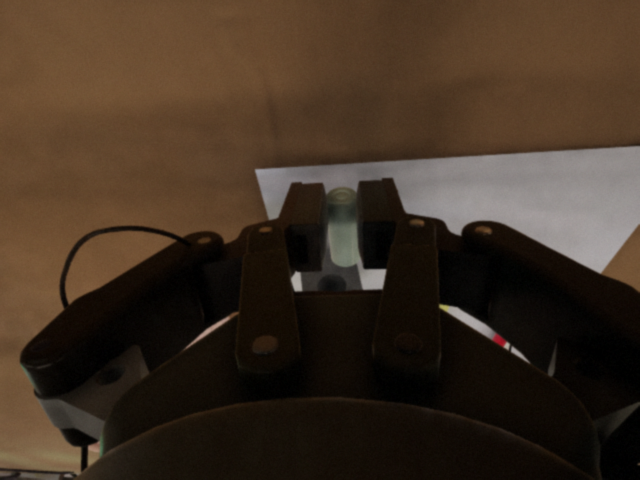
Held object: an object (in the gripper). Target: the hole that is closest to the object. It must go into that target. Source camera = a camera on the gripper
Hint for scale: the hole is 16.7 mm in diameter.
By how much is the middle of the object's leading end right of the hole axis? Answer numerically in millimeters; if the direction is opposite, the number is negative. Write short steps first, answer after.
Leading end at (345, 256), hole at (331, 286)
Gap along the axis ≈ 26.3 mm
Pushed straight in, it lands at (347, 285)
Its miss has a component of 15.8 px right
Scale that way ≈ 1.75 px/mm
Offset = 15.8 / 1.75 = 9.0 mm
Answer: 9.0

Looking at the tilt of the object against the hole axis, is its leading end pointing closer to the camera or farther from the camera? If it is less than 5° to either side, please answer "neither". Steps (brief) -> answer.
If it were straight, the object would be seen about 39° from end-on
It's seen about 46° from end-on
Its back end leans 46 - 39 = 7° farther from the camera, so its leading end points closer to the camera
Answer: closer

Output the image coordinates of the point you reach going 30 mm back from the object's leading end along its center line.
(342, 210)

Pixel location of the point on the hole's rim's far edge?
(330, 274)

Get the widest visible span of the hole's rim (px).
29 px

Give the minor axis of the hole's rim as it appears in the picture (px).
24 px

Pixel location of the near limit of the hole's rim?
(332, 298)

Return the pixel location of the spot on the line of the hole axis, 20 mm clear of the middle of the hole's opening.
(329, 264)

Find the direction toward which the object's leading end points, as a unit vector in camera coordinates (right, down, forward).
[0.09, 0.74, 0.66]

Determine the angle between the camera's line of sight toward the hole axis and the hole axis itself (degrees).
35°

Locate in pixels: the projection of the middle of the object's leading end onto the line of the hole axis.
(328, 257)

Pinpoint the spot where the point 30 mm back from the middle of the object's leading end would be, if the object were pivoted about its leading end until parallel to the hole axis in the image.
(343, 215)
